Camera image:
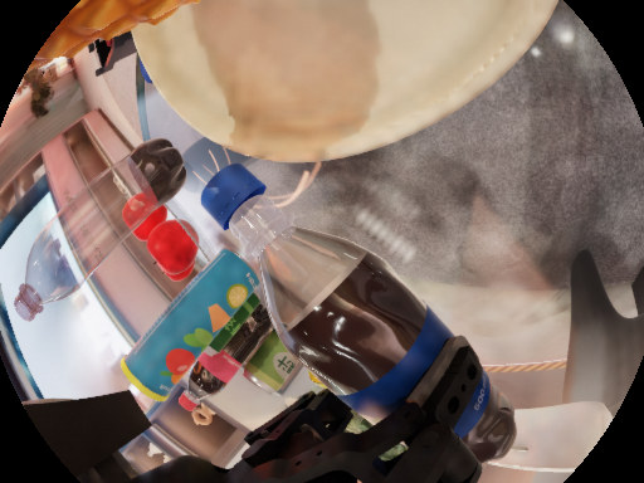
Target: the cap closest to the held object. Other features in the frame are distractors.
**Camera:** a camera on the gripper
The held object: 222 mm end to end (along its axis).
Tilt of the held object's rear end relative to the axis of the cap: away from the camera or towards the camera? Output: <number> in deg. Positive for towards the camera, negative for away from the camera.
14
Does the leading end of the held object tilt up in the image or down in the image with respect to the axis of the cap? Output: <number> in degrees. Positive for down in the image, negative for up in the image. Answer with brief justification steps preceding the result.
Leading end at (248, 212)
50 mm back along its center line: (314, 284)
If it were straight, that would be at (317, 278)
The difference has a component of 5.6 px down in the image
At about 1.97 px/mm, that's 5.6 / 1.97 = 2.8 mm
Its rear end leans asin(2.8 / 50) = 3° that way, so its leading end points up in the image
=> -3
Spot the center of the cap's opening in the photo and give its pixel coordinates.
(239, 202)
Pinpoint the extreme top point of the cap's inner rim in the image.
(259, 182)
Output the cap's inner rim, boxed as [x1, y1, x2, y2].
[218, 181, 259, 223]
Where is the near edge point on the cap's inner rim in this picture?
(234, 197)
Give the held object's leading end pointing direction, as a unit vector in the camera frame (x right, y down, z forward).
[-0.70, -0.71, 0.10]
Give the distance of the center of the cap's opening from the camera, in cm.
12.3 cm
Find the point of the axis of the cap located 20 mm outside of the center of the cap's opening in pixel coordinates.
(267, 229)
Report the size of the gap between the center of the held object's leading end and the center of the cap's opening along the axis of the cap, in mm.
6.5
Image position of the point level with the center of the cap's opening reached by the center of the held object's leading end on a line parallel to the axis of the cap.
(239, 204)
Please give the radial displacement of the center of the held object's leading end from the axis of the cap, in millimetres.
2.8
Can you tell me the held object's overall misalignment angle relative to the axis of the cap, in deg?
14
